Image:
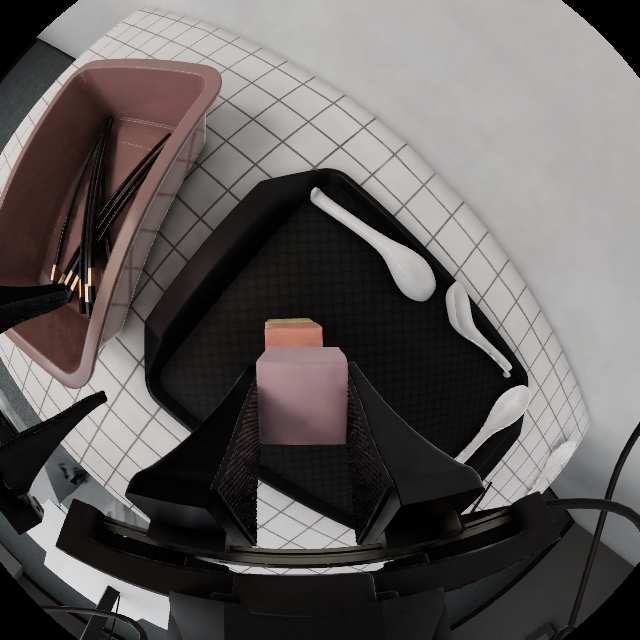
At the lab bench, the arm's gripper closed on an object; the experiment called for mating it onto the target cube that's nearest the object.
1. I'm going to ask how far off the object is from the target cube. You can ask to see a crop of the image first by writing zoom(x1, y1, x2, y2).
zoom(250, 280, 390, 420)
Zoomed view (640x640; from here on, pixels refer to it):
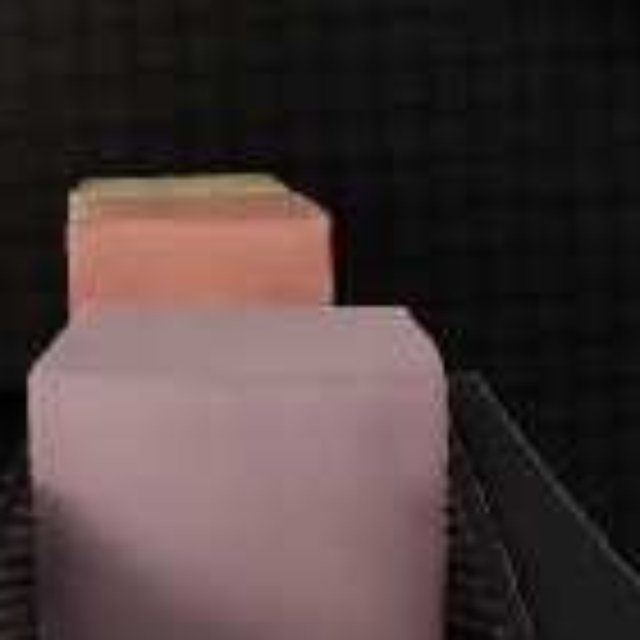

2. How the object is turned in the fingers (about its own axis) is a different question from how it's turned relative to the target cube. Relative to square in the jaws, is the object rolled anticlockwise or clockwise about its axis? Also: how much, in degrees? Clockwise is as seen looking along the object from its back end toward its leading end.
1.2° clockwise

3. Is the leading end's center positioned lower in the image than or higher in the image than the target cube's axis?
Lower

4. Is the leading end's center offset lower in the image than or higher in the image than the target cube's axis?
Lower

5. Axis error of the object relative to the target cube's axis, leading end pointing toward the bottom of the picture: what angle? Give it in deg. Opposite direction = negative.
0.6

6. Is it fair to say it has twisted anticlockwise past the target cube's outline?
No

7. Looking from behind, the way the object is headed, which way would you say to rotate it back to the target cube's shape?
Counterclockwise.

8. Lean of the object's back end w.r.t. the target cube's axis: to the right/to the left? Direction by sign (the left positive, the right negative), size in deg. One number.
3.6

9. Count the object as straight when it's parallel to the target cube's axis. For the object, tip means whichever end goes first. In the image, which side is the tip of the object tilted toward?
Right

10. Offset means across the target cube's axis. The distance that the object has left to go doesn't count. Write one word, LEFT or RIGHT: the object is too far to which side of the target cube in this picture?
RIGHT

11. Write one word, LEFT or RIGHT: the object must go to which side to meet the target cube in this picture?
LEFT

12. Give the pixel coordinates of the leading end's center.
(243, 460)

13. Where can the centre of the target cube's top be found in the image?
(203, 349)

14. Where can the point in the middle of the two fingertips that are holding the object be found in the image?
(241, 443)

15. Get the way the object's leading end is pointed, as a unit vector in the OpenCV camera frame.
[-0.05, -0.07, 1.00]

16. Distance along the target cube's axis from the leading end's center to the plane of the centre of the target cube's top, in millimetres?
Unclear when looking along the axis: about 20 to 38 mm. A look from the side would help.

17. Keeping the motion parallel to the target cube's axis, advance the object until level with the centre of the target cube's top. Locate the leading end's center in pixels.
(229, 389)

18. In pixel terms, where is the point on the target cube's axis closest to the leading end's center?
(210, 412)
